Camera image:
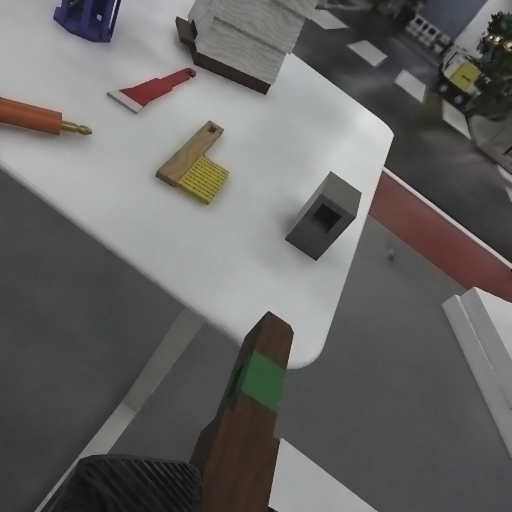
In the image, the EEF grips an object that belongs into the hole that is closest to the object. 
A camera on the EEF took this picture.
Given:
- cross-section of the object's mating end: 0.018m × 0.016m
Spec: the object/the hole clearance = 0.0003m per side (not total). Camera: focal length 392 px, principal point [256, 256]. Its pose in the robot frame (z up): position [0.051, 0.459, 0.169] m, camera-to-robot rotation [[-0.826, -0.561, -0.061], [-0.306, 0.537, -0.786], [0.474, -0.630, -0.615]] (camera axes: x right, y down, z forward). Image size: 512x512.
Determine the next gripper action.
Swing the object's tail end 4.0° to the left and 6.9° away from the viewer, pivoting on its leading end. Move the object 6.3 mm to the right and 3.8 mm away from the viewer. Then push it straight in.
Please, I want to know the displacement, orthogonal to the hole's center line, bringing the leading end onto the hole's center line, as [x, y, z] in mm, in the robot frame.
[-7.1, 0.0, -1.8]
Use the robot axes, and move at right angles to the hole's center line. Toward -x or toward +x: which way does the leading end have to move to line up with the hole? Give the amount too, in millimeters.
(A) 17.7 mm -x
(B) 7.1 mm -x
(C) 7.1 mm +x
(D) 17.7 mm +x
B
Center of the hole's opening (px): [324, 218]
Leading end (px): [271, 326]
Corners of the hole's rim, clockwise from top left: [322, 203], [341, 216], [326, 234], [308, 221]
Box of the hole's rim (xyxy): [308, 203, 341, 234]
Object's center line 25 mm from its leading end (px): [260, 363]
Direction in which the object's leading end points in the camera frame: [0.21, -0.47, 0.86]
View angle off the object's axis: 39.6°
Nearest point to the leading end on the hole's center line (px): [281, 337]
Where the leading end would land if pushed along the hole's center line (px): [318, 211]
